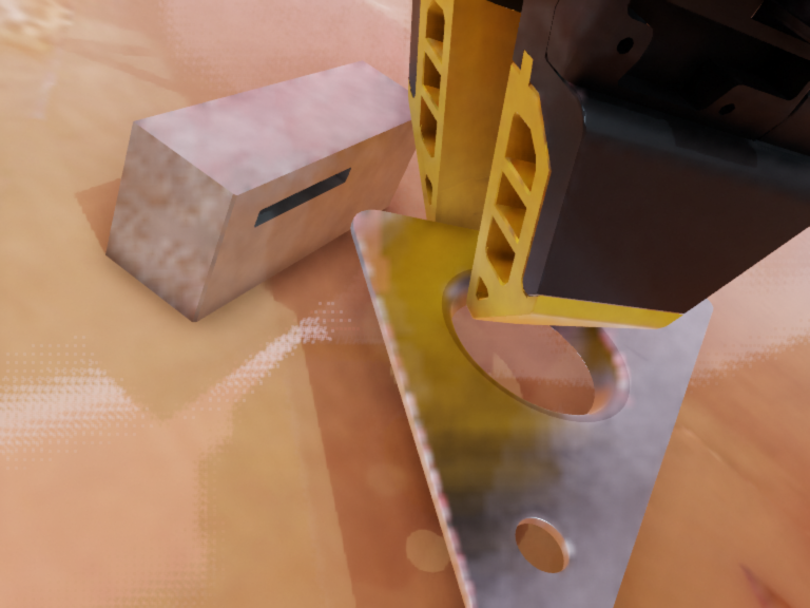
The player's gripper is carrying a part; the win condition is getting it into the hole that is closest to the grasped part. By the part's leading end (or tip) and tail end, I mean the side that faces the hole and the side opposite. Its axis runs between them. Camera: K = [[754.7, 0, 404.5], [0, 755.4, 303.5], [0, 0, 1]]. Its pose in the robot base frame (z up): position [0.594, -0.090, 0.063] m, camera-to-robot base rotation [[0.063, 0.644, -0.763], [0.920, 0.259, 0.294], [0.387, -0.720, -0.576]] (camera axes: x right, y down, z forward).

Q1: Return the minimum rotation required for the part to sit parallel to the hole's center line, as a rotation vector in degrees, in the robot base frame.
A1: [0, 0, 0]
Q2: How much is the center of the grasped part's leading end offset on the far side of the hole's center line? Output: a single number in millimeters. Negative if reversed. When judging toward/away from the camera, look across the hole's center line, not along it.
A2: 3.1
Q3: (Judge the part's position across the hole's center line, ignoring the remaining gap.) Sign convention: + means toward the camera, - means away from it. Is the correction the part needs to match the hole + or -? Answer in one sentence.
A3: The correction is +.
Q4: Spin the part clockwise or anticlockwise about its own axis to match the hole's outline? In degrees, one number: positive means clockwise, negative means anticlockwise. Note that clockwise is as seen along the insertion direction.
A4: 0
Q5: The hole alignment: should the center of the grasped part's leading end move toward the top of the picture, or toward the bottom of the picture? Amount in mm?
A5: 2.8 mm down
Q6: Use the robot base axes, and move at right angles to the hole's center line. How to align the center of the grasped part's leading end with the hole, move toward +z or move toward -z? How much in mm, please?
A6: 0.7 mm -z
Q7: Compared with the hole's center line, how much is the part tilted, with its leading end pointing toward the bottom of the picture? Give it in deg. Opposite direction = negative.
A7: 0
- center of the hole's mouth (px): [306, 194]
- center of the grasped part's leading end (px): [357, 215]
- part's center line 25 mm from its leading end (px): [449, 279]
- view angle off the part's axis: 73°
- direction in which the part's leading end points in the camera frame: [-0.80, -0.58, 0.18]
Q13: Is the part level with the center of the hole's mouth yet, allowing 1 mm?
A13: no
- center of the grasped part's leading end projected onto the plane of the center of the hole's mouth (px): [318, 187]
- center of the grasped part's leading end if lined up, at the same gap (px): [347, 223]
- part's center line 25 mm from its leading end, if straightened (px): [449, 279]
